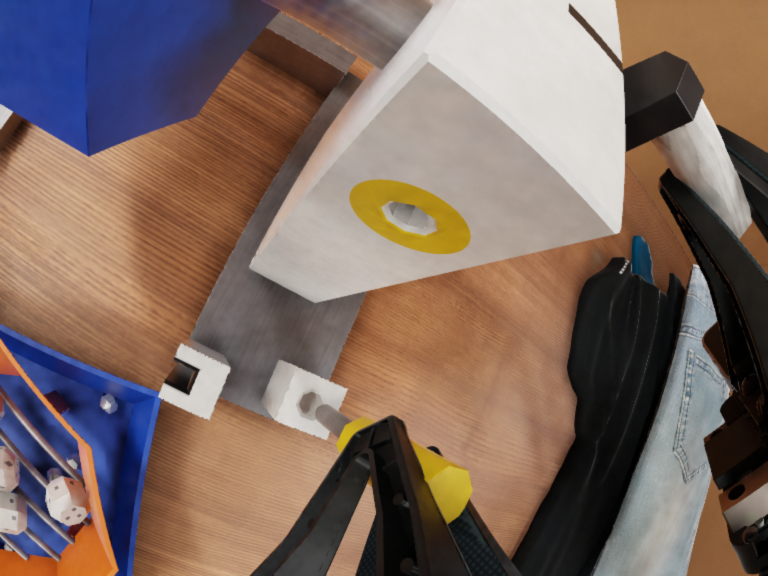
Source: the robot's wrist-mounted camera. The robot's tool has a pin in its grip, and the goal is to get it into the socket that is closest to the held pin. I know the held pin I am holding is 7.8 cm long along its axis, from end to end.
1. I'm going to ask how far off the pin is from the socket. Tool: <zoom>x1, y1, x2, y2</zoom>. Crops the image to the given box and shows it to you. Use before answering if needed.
<zoom>270, 360, 370, 460</zoom>
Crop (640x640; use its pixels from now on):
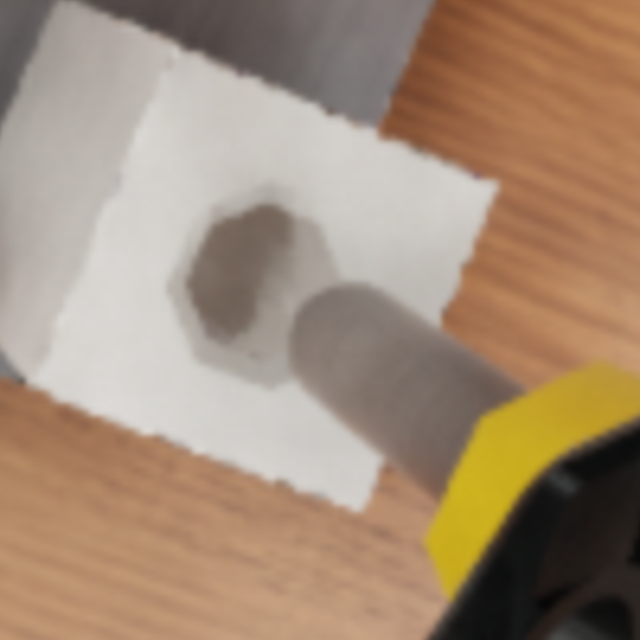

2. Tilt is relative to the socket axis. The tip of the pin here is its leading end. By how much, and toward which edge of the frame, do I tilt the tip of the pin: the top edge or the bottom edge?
5° toward the bottom edge

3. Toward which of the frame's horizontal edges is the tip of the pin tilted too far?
Toward the top edge

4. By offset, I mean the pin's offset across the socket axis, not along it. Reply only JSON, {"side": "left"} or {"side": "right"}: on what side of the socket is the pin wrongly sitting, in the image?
{"side": "right"}

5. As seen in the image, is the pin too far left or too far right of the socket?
Too far right

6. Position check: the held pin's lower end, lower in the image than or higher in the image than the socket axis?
Lower

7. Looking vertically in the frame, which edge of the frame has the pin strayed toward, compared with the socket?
The bottom edge

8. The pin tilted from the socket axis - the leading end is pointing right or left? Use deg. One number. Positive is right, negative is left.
-4
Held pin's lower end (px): [321, 323]
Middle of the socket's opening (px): [270, 286]
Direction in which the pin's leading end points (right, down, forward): [-0.50, 0.01, 0.87]
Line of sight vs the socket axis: 19 degrees
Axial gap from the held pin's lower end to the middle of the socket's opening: 6.1 mm
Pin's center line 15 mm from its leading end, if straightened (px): [400, 375]
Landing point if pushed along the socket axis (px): [293, 304]
